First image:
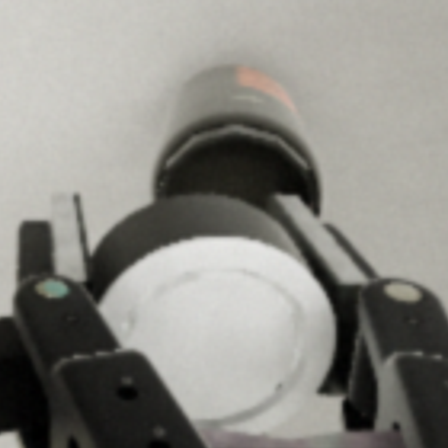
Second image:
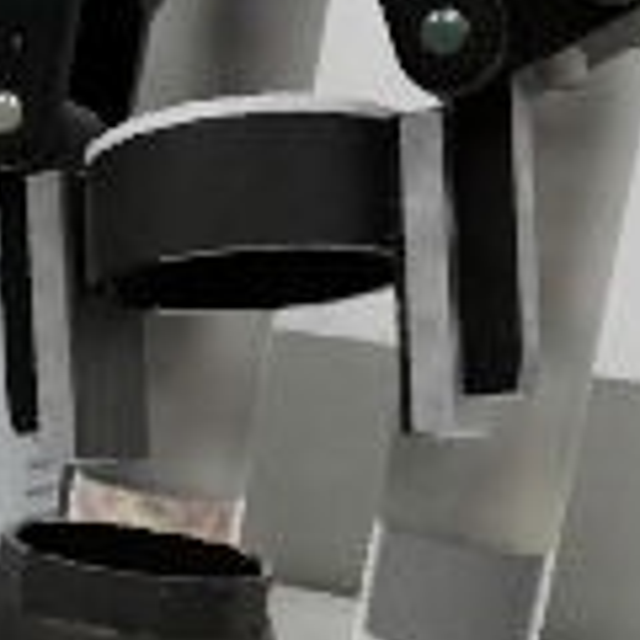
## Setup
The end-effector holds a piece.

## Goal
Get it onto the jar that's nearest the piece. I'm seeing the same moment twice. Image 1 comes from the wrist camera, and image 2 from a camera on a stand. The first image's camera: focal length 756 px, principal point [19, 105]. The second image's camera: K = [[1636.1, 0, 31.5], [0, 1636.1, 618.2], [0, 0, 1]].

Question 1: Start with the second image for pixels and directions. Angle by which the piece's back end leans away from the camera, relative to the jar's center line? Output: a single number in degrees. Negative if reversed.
12
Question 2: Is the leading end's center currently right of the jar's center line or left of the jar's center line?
Right
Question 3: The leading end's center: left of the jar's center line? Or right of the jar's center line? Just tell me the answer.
Right
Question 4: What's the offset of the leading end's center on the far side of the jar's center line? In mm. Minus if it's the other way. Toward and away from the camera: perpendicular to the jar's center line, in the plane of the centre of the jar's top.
1.8
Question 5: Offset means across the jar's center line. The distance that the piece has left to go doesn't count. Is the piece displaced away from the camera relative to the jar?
Yes
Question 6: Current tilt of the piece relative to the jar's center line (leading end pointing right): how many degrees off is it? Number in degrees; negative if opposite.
11
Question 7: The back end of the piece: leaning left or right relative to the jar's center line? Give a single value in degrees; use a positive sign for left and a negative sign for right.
11
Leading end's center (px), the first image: [190, 292]
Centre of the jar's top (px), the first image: [236, 208]
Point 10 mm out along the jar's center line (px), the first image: [237, 224]
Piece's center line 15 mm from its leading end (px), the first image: [209, 343]
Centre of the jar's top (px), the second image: [136, 548]
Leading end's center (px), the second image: [256, 282]
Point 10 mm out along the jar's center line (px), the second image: [148, 472]
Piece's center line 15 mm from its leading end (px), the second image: [251, 161]
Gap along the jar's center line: 35.0 mm
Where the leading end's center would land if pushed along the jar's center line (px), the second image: [213, 557]
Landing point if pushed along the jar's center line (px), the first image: [195, 225]
